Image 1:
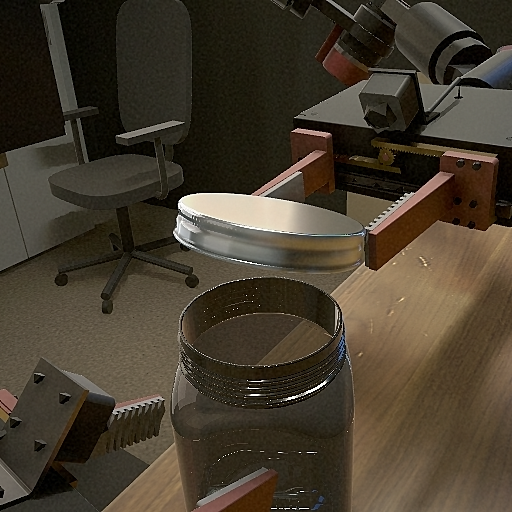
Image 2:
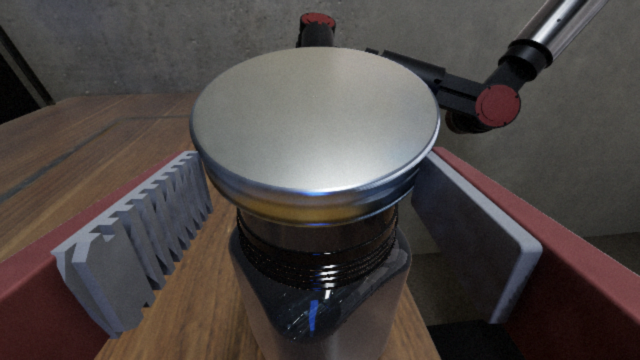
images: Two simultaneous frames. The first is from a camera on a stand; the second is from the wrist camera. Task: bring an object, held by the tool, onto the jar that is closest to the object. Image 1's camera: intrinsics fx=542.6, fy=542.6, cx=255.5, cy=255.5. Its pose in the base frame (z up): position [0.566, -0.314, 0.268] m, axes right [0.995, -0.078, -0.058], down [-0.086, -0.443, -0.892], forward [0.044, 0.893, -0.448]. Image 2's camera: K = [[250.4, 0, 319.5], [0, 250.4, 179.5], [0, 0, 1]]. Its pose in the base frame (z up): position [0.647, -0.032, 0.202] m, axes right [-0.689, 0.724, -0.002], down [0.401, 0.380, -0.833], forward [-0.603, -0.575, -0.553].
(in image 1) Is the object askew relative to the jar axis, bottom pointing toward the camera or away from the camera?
Toward
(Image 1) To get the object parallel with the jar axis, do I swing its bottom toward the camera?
No
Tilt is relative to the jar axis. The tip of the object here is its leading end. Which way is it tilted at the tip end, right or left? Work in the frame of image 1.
left
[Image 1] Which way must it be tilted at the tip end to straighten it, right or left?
right
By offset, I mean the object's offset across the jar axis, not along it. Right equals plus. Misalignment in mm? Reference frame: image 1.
4.8 mm
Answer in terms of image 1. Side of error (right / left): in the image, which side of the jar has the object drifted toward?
Right
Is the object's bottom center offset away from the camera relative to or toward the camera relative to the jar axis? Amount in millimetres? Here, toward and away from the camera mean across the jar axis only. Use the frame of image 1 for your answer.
Away, 5.8 mm
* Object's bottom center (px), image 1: [266, 245]
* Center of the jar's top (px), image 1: [260, 315]
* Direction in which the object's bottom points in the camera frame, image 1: [-0.15, 0.96, 0.25]
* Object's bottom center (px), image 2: [317, 133]
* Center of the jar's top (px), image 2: [317, 191]
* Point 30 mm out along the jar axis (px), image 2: [316, 134]
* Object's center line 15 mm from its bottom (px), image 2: [316, 99]
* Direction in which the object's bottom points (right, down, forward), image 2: [0.02, 0.64, 0.77]
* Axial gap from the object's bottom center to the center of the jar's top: 33.5 mm
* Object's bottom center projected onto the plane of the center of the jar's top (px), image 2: [318, 201]
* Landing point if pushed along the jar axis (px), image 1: [270, 308]
